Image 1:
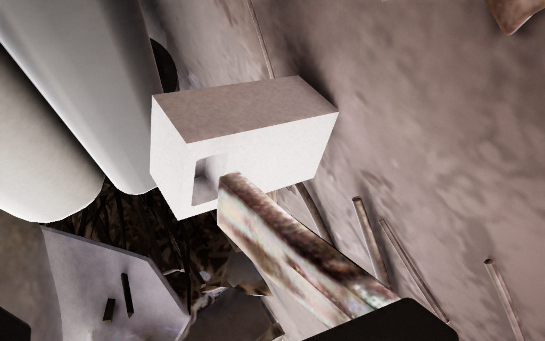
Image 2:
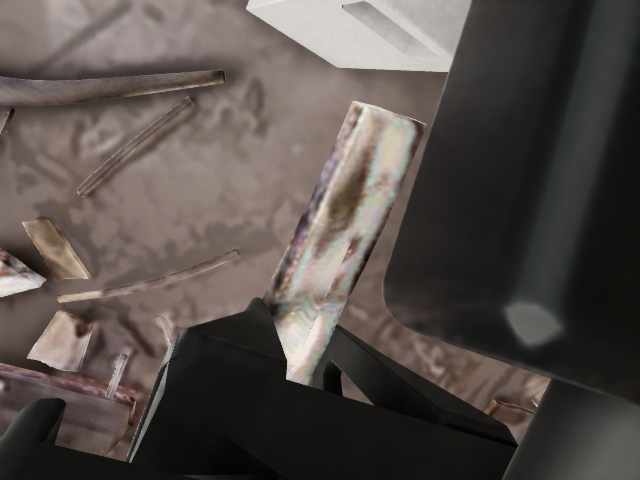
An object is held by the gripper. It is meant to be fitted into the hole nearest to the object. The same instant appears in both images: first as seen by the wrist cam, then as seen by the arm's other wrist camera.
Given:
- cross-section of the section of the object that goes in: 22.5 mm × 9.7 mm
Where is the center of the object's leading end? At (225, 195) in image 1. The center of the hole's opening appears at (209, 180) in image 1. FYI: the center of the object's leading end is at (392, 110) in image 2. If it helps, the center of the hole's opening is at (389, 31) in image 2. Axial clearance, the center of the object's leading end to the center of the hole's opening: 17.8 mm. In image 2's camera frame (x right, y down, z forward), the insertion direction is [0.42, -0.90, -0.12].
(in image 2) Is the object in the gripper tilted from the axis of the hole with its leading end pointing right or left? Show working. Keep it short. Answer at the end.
Leading end at (392, 110)
50 mm back along its center line: (324, 264)
If it were straight, that would be at (317, 271)
The difference has a component of 5.1 px right
At about 3.33 px/mm, that's 5.1 / 3.33 = 1.5 mm
Its tail end leans asin(1.5 / 50) = 2° that way, so its leading end points left
=> left
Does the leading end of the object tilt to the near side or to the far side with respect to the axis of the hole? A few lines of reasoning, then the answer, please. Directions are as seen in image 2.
If it were straight, the object would be seen about 80° from end-on
It's seen about 91° from end-on
Its tail end leans 91 - 80 = 11° to the far side, so its leading end points to the near side
=> near side
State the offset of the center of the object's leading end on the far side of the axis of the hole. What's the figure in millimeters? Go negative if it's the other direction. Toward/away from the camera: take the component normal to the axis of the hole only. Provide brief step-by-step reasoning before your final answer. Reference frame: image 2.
Image 2: leading end at (392, 110), hole at (389, 31)
Image 1: leading end at (225, 195), hole at (209, 180)
Let g be the gap along the axis, d the offset away from image 2's camera, and s the offset to the right in image 2
s ≈ 9.7 mm
In image 2 it looks 17.4 mm out along the axis: 0.95 g + 0.3 d - 0.01 s = 17.4
In image 1 it looks 1.5 mm across the axis (right is positive): 1.0 d - 0.04 s = 1.5
Solving: g = 17.8 mm, d = 1.9 mm
=> 1.9
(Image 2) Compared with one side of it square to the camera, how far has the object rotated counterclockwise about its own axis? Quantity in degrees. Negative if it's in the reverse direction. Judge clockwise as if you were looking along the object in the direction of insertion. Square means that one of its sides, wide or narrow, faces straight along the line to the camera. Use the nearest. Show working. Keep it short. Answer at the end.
Across its leading end, its midline runs from (362, 97) to (420, 121)
Square to the camera, that would run from (357, 94) to (428, 125)
So it's rolled about 35° clockwise
=> -35
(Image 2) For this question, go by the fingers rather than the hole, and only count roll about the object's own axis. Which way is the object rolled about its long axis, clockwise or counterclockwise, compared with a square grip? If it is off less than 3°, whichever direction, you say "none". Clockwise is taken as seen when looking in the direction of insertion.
clockwise
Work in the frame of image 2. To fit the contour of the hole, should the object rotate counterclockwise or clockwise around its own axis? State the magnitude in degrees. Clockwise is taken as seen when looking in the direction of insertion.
counterclockwise, 1°
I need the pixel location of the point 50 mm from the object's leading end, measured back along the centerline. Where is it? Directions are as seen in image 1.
(326, 283)
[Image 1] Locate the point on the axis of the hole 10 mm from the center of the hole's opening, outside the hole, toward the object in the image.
(220, 196)
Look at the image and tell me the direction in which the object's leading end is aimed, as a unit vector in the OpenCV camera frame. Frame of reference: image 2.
[0.37, -0.87, -0.31]
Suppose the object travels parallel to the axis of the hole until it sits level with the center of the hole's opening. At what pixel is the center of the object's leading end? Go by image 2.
(421, 49)
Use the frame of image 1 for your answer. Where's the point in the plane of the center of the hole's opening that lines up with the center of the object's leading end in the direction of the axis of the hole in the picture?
(203, 165)
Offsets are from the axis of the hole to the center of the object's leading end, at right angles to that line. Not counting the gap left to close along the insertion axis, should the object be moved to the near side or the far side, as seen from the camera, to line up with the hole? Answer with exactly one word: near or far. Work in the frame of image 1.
far
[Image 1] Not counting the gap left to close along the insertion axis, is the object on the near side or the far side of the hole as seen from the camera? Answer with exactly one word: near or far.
near
